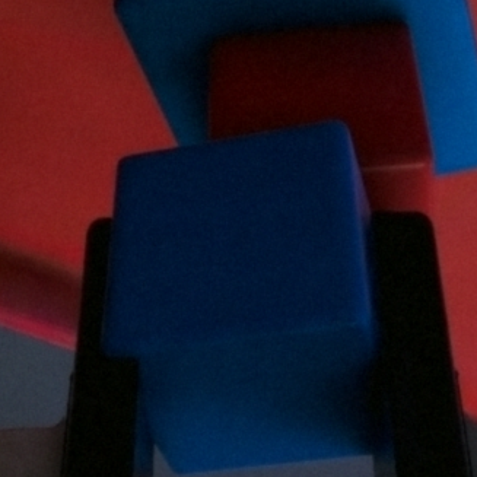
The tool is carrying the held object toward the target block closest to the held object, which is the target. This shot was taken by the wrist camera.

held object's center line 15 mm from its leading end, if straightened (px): [256, 299]
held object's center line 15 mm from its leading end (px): [257, 302]
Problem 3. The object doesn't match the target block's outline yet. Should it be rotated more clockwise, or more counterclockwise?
It should be rotated more clockwise.
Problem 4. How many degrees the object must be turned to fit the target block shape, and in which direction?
8° clockwise
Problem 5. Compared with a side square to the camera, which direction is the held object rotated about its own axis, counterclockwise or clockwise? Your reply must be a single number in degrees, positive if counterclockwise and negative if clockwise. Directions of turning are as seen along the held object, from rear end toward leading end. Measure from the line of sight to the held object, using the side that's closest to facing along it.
13
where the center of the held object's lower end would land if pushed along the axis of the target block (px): [254, 198]
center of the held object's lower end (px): [254, 207]
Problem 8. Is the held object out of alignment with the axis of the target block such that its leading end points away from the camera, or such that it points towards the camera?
towards
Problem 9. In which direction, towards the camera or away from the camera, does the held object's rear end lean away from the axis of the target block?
away
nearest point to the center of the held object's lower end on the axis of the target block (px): [326, 249]
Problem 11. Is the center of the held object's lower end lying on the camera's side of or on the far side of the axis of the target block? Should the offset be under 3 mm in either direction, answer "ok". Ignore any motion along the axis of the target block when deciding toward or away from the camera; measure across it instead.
camera's side
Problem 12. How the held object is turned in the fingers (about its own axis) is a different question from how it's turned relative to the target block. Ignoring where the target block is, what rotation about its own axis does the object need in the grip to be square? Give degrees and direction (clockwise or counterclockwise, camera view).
13° clockwise
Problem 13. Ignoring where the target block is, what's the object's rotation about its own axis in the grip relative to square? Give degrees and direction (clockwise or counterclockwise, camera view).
13° counterclockwise
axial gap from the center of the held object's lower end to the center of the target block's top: 0.0016 m
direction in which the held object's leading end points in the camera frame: [0.04, -0.69, 0.72]
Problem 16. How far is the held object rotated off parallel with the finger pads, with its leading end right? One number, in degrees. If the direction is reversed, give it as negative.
0
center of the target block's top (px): [325, 240]
